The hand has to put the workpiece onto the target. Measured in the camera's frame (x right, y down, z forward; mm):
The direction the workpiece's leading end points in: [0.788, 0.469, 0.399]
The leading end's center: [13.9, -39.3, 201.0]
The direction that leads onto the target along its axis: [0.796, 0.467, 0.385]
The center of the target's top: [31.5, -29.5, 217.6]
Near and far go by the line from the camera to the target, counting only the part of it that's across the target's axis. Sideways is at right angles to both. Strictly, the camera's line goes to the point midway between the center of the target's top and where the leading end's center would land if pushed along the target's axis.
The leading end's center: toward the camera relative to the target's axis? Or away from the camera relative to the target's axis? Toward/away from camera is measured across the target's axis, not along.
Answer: Toward
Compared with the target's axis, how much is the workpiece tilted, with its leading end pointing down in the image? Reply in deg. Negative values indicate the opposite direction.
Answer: 0
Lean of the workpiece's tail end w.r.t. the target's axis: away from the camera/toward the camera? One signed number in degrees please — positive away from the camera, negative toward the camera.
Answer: -1
